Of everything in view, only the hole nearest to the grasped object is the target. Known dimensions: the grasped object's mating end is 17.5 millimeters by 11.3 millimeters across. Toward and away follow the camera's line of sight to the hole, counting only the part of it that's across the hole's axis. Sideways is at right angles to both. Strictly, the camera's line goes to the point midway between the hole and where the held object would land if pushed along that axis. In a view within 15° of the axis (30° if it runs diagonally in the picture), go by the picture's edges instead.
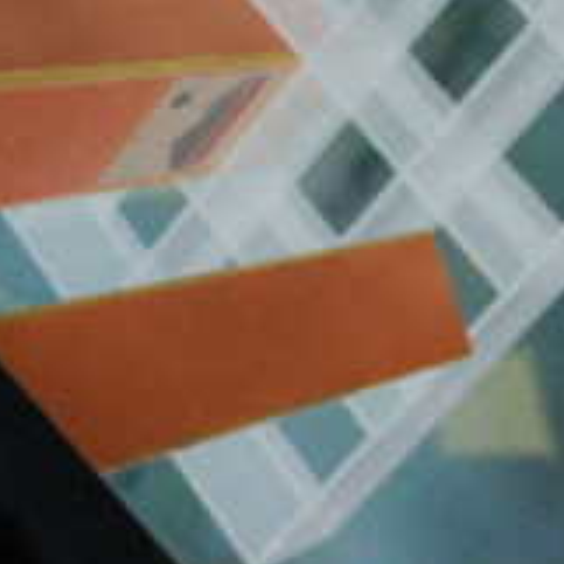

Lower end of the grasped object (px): [375, 317]
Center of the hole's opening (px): [388, 305]
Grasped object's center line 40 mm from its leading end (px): [84, 393]
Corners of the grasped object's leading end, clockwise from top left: [280, 283], [432, 225], [477, 354], [319, 406]
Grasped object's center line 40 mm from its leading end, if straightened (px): [92, 403]
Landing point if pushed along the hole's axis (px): [388, 313]
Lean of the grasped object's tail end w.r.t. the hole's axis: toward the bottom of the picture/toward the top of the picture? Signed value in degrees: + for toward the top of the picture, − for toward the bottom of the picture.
1.2
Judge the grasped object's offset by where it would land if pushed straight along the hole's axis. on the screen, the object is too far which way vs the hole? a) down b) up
a
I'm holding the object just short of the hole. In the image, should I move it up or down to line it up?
up
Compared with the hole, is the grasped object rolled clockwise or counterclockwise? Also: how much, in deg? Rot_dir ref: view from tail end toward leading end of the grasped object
Clockwise, 23.7°
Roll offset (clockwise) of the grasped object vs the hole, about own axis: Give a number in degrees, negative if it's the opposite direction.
23.7
